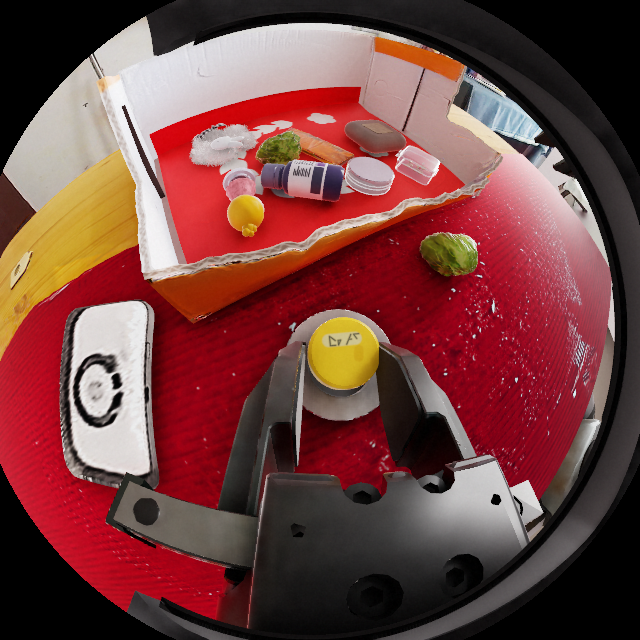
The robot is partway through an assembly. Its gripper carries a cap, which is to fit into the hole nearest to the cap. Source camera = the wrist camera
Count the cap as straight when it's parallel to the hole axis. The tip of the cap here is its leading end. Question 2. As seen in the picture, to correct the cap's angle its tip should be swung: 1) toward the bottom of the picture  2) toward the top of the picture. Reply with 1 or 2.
1

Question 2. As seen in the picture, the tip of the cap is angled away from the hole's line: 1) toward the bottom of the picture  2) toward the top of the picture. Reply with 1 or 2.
2

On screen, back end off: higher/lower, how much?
Lower, 3.6°

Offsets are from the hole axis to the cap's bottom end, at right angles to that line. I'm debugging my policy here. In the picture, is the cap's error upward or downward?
Upward
